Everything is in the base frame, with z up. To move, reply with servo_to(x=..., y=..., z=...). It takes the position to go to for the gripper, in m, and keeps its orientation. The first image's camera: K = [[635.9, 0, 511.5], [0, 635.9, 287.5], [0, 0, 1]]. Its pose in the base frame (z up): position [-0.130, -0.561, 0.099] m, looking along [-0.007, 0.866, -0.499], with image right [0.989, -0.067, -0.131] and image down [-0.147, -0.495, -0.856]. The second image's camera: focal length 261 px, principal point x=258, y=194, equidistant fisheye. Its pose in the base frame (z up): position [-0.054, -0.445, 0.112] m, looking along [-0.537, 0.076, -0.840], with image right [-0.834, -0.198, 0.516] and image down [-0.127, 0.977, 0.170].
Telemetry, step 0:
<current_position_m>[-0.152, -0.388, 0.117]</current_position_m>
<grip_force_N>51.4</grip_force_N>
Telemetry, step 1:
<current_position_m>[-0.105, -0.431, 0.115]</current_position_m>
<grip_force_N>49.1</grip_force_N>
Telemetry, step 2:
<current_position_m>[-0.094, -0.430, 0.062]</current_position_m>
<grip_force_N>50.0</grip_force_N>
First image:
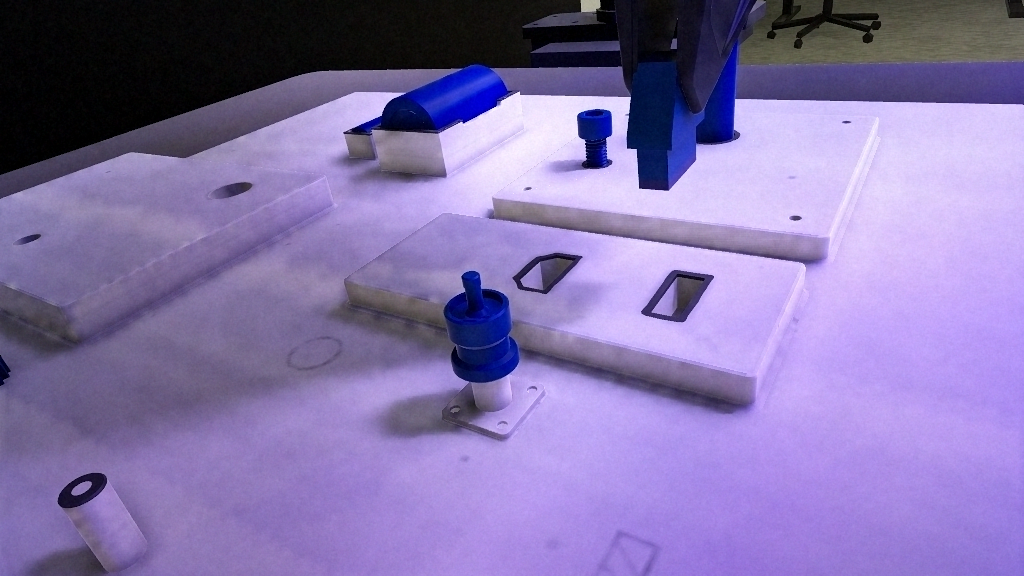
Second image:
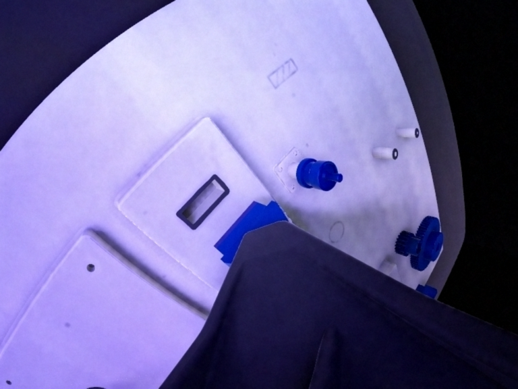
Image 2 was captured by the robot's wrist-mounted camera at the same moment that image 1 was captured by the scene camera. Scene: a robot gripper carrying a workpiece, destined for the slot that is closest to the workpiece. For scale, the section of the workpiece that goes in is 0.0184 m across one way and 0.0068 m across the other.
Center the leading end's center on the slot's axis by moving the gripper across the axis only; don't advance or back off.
servo_to(x=-0.093, y=-0.432, z=0.062)
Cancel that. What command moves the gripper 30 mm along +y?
servo_to(x=-0.094, y=-0.400, z=0.062)
